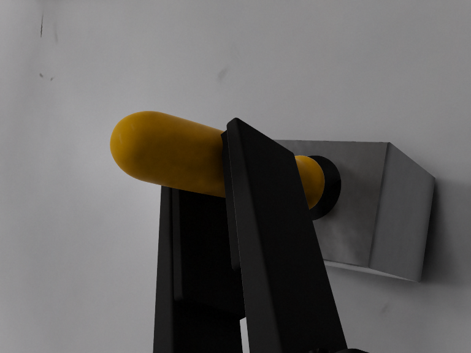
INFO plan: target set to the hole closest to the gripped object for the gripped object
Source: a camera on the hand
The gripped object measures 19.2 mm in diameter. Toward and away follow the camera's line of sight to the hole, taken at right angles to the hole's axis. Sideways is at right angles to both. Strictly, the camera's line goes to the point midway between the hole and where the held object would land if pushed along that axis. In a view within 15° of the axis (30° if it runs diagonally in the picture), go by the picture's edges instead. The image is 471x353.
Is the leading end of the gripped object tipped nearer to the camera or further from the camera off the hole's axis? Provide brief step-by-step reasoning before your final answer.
If it were straight, the gripped object would be seen about 33° from end-on
It's seen about 35° from end-on
Its back end leans 35 - 33 = 2° further from the camera, so its leading end points nearer to the camera
Answer: Nearer
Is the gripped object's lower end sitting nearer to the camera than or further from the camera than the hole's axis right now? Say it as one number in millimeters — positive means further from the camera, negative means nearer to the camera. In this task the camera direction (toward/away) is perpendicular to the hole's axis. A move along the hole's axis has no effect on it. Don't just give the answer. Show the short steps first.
Leading end at [302, 184], hole at [310, 187]
Gap along the axis ≈ 5.3 mm
Pushed straight in, it lands at [309, 188]
Its miss has a component of 0.3 px further from the camera
Scale that way ≈ 2.47 px/mm
Offset = 0.3 / 2.47 = 0.1 mm
Answer: 0.1
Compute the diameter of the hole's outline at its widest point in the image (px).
67 px
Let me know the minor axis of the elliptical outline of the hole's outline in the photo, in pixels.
57 px
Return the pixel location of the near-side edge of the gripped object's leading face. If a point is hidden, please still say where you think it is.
[324, 195]
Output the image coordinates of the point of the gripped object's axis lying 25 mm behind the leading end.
[255, 173]
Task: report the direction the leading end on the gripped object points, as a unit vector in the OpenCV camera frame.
[0.66, 0.15, 0.74]
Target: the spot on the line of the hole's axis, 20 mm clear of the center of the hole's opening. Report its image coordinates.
[279, 173]
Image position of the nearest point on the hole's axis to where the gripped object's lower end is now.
[302, 184]
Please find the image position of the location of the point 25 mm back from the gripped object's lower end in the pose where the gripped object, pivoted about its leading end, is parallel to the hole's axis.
[261, 165]
